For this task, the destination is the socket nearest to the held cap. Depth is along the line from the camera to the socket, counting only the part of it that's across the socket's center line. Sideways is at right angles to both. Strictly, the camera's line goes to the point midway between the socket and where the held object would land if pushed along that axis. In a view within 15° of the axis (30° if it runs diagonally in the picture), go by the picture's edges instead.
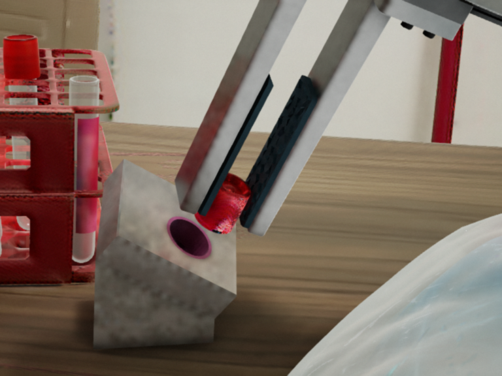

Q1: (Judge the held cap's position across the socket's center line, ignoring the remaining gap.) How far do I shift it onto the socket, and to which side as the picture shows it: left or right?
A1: 2.1 mm to the left
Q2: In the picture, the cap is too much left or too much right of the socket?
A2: Too much right
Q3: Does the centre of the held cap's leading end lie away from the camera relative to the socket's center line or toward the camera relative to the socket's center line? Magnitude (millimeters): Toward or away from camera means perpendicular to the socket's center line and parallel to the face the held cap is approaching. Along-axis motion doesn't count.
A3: Toward, 3.5 mm
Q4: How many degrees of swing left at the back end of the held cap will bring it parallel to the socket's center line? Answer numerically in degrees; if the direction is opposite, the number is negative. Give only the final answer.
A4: -12
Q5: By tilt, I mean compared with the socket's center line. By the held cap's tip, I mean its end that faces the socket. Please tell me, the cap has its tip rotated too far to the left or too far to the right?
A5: Too far to the right.
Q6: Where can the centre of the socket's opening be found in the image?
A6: (189, 237)
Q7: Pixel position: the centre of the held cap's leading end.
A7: (212, 220)
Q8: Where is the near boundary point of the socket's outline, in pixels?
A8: (180, 247)
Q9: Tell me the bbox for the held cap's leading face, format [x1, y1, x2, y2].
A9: [193, 207, 231, 234]
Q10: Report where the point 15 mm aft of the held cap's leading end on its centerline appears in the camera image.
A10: (231, 186)
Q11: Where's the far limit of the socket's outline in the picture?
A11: (198, 227)
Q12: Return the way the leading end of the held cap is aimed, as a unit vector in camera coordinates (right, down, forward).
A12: [-0.44, 0.77, 0.46]
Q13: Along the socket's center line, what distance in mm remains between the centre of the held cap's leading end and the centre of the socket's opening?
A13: 14.0 mm
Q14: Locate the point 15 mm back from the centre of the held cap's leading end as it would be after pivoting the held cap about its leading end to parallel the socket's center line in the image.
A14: (238, 193)
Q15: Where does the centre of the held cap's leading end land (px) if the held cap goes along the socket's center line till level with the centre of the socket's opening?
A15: (189, 245)
